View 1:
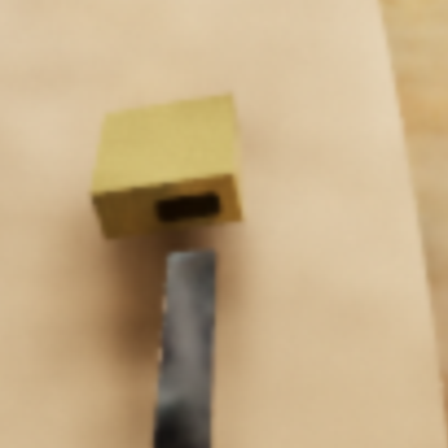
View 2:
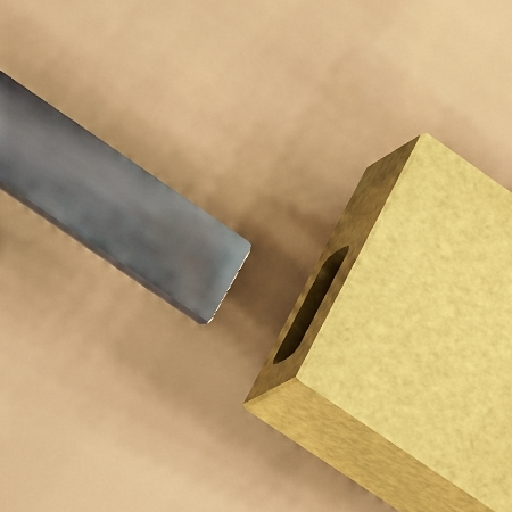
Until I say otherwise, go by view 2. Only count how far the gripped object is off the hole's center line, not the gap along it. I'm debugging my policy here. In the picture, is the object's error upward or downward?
Downward
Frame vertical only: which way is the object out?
Toward the bottom
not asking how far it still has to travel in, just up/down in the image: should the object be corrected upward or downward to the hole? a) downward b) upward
b
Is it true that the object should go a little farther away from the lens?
No
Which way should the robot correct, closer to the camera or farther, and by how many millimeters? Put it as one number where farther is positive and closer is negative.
-9 mm
